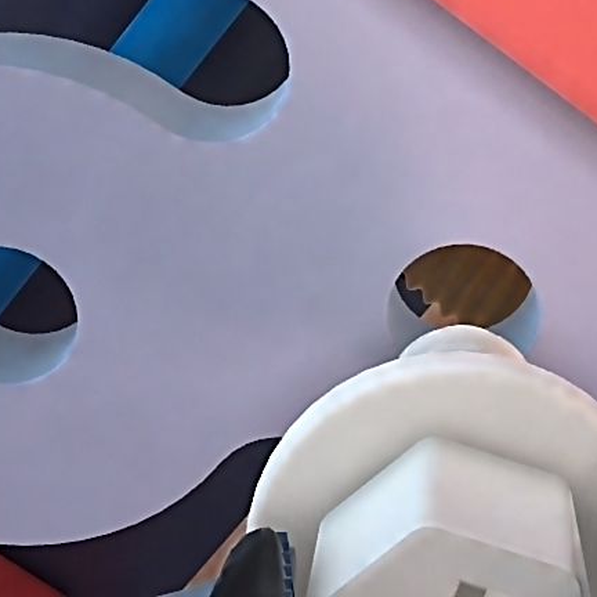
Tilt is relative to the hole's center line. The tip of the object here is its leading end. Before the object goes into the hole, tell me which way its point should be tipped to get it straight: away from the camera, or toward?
Toward
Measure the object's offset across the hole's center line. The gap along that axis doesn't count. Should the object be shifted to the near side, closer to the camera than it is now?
Yes
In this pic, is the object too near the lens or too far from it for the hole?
Too far
